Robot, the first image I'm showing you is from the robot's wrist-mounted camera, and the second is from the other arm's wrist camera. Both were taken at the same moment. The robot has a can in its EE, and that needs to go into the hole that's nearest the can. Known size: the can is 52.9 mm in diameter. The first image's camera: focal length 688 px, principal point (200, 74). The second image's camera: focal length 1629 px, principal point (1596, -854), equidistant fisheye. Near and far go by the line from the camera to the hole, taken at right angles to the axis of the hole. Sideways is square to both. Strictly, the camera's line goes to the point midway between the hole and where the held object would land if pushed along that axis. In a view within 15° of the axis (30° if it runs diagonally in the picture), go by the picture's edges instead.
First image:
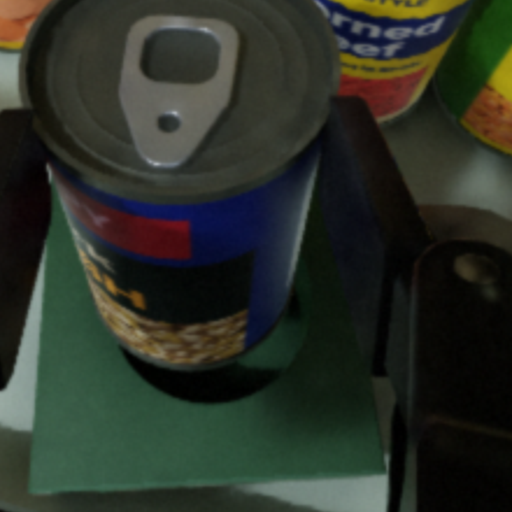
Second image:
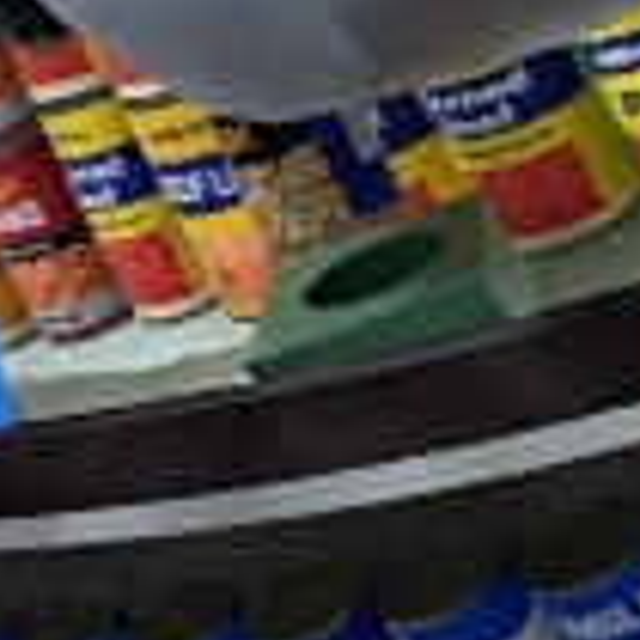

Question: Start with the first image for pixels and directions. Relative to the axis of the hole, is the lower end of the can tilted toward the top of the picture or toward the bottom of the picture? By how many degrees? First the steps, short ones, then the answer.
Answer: Lower end at (191, 263)
50 mm back along its center line: (185, 158)
If it were straight, that would be at (186, 188)
The difference has a component of 31.4 px toward the top of the picture
At about 4.67 px/mm, that's 31.4 / 4.67 = 6.7 mm
Its tail end leans asin(6.7 / 50) = 8° that way, so its lower end points toward the bottom of the picture
=> 8° down
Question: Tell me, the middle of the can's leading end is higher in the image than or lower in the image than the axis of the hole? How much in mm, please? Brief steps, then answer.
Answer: Lower end at (191, 263), hole at (209, 291)
Gap along the axis ≈ 15.1 mm
Pushed straight in, it lands at (192, 279)
Its miss has a component of 12.2 px toward the top of the picture
Scale that way ≈ 3.68 px/mm
Offset = 12.2 / 3.68 = 3.3 mm
=> 3.3 mm higher
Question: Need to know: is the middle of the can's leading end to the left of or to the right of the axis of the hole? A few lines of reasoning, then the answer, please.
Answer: Lower end at (191, 263), hole at (209, 291)
Gap along the axis ≈ 15.1 mm
Pushed straight in, it lands at (192, 279)
Its miss has a component of 16.3 px left
Scale that way ≈ 3.64 px/mm
Offset = 16.3 / 3.64 = 4.5 mm
=> left
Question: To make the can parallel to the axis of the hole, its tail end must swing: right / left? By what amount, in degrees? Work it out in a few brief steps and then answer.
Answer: Lower end at (191, 263)
50 mm back along its center line: (185, 158)
If it were straight, that would be at (186, 188)
The difference has a component of 1.1 px left
At about 5.04 px/mm, that's 1.1 / 5.04 = 0.2 mm
Its tail end leans asin(0.2 / 50) = 0° that way
=> 0°
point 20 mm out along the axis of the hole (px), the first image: (209, 270)
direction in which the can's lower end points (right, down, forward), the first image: [0.02, 0.63, 0.77]
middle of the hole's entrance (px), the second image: (375, 269)
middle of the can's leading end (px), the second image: (340, 227)
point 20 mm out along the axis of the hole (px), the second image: (343, 213)
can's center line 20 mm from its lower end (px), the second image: (311, 169)
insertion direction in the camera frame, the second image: [0.37, 0.93, -0.07]
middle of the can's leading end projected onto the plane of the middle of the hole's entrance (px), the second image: (364, 269)
